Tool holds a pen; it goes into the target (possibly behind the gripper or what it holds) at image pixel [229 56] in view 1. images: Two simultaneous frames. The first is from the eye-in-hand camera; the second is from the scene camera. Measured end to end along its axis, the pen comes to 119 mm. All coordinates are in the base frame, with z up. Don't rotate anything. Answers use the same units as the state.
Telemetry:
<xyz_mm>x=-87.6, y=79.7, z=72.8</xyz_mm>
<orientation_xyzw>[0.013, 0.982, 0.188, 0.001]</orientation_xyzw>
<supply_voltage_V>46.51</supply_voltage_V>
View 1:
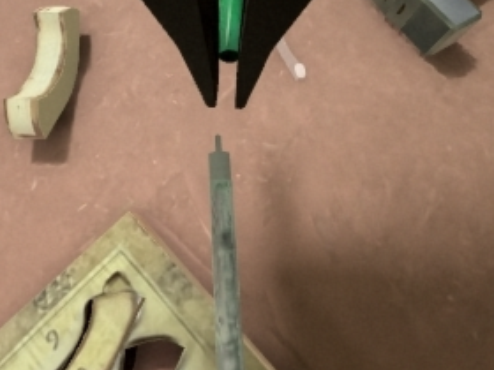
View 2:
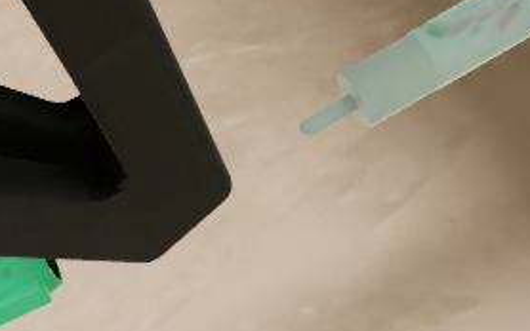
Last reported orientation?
[0.013, 0.982, 0.188, 0.001]
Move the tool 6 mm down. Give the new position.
x=-87.6, y=79.7, z=66.8
